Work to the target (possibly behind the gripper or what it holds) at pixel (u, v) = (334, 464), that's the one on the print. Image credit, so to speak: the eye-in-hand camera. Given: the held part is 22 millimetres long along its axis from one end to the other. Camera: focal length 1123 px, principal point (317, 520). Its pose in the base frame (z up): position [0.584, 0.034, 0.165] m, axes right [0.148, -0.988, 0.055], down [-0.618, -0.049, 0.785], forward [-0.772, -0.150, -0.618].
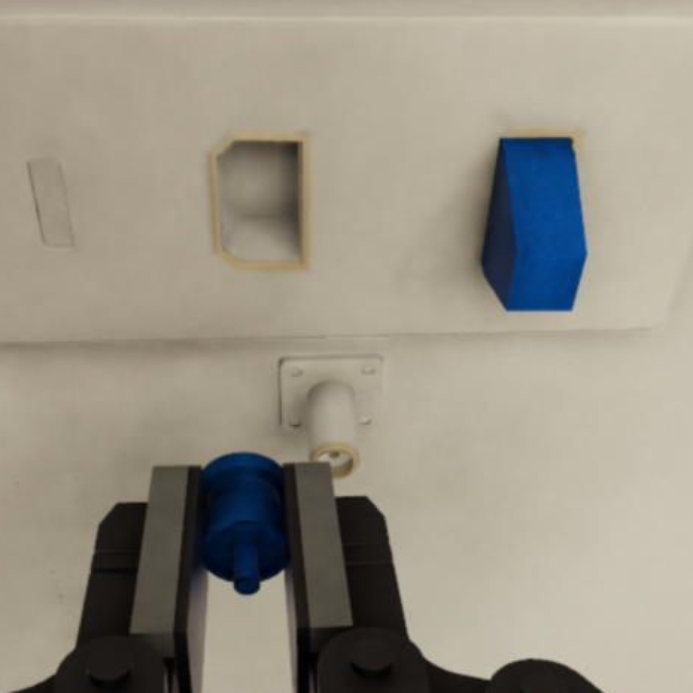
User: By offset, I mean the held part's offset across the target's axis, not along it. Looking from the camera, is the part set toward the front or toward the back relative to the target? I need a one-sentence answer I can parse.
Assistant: It is set toward the front.
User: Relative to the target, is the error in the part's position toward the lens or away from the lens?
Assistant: Toward the lens
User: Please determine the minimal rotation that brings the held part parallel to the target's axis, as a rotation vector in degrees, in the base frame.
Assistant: [1, -9, 0]
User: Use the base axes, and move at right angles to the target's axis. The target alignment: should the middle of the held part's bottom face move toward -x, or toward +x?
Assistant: -x
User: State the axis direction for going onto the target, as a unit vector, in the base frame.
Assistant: [0.00, 0.00, -1.00]
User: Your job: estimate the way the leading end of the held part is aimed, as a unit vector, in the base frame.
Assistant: [-0.16, -0.01, -0.99]
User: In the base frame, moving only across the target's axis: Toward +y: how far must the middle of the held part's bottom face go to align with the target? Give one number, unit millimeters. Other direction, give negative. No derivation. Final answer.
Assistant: -15.7
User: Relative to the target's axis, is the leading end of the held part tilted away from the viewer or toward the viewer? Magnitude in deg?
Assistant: away, 9°
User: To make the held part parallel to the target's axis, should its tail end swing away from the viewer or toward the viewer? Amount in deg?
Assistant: away, 9°
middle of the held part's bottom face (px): (243, 484)
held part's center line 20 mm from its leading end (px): (245, 578)
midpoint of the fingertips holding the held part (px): (244, 544)
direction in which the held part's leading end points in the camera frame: [-0.06, -0.68, 0.73]
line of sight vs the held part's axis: 41°
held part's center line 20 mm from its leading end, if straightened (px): (245, 593)
